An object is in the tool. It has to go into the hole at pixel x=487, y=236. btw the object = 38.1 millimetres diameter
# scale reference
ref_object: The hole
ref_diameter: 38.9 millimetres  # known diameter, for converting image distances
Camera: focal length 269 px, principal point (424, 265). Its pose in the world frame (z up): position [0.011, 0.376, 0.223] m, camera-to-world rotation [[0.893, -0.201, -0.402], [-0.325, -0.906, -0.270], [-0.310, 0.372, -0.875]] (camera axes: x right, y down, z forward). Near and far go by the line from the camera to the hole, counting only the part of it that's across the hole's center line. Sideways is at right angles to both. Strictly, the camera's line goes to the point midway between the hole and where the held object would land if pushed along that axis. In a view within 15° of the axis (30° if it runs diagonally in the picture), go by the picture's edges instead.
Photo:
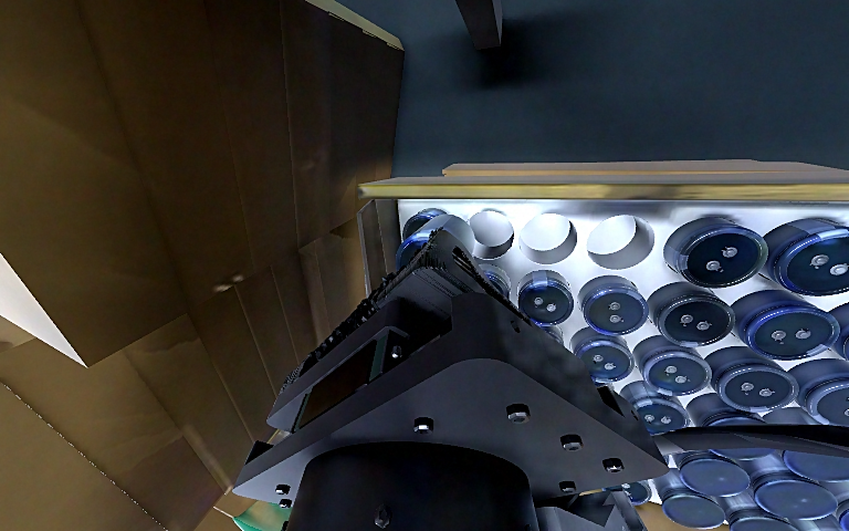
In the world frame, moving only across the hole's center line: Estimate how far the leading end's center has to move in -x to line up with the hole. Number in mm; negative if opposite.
-21.7

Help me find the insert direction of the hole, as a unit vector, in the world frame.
[0.00, 0.00, -1.00]

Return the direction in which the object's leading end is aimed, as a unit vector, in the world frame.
[-0.01, 0.00, -1.00]

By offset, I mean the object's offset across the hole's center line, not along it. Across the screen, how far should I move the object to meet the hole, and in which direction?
23.6 mm to the right

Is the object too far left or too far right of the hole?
left

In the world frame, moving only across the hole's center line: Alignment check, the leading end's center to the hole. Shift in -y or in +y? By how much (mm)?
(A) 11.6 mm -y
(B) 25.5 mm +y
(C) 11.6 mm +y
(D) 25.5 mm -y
A

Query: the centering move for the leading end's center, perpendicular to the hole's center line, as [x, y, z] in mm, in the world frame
[21.7, -11.6, 0.0]
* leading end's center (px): (448, 240)
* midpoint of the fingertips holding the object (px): (425, 259)
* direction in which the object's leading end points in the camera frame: [0.30, -0.37, 0.88]
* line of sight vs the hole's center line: 17°

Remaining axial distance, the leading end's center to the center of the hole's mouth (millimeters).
Can't tell exactly from this far: roughly 24 to 47 mm. A closer look would settle it.
